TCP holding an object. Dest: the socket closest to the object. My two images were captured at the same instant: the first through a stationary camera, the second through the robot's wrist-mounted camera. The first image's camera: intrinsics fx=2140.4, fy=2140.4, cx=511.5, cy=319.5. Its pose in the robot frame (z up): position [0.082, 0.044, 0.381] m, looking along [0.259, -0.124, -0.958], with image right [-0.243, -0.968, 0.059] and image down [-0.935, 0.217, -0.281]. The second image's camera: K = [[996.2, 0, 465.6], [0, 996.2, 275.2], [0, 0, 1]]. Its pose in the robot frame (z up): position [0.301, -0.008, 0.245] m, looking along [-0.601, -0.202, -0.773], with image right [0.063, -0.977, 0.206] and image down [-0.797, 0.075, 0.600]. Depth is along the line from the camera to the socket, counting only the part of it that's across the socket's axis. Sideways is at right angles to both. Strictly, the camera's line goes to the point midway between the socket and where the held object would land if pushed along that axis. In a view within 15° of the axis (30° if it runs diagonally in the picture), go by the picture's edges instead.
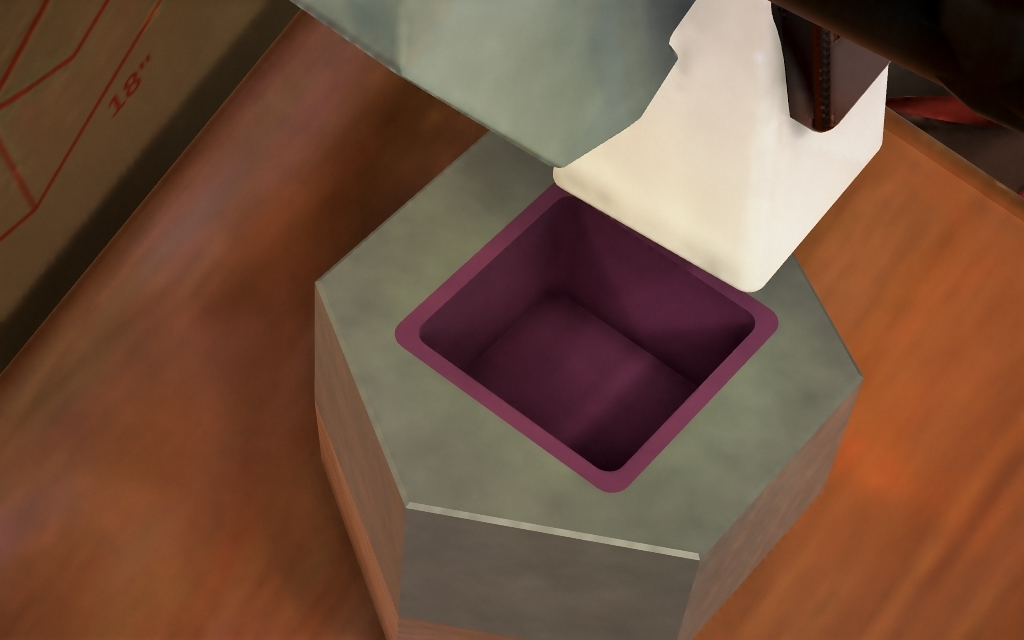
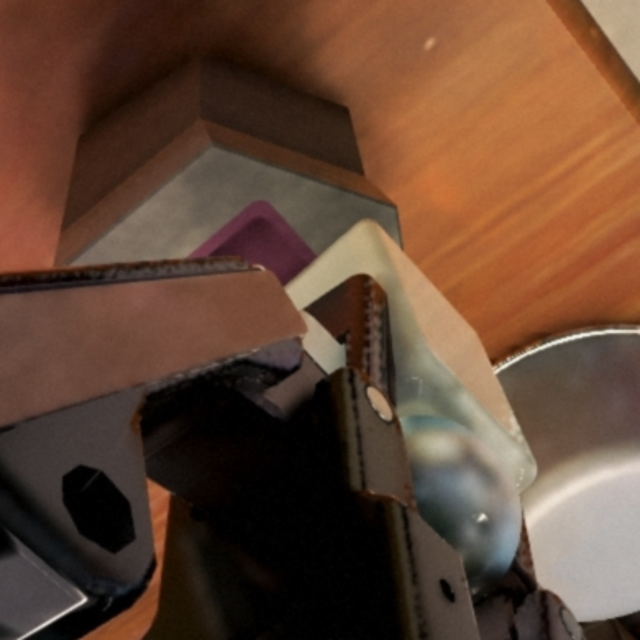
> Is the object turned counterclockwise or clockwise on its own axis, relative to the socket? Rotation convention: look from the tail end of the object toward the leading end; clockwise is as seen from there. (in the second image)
counterclockwise
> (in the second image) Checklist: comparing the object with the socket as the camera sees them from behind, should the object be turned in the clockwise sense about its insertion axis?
Yes
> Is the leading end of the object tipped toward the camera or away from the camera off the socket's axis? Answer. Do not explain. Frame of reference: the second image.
away
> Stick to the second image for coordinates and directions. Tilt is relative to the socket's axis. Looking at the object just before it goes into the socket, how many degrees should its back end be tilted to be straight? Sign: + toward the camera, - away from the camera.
-2°
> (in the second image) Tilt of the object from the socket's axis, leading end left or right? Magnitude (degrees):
right, 5°
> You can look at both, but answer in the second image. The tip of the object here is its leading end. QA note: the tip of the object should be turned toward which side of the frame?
Left
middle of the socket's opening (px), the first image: [588, 327]
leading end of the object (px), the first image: [717, 163]
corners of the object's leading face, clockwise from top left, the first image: [685, 36], [887, 143], [753, 302], [545, 183]
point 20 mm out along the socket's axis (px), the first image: [603, 243]
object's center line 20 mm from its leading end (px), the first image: [727, 68]
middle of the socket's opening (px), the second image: [250, 331]
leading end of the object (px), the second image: [358, 335]
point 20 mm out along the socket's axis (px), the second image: [262, 366]
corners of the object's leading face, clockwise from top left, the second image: [228, 333], [367, 211], [481, 336], [350, 449]
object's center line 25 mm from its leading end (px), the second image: [376, 386]
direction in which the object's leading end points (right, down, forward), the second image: [-0.23, -0.30, 0.93]
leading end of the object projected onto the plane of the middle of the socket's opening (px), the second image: [332, 293]
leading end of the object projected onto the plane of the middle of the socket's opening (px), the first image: [691, 275]
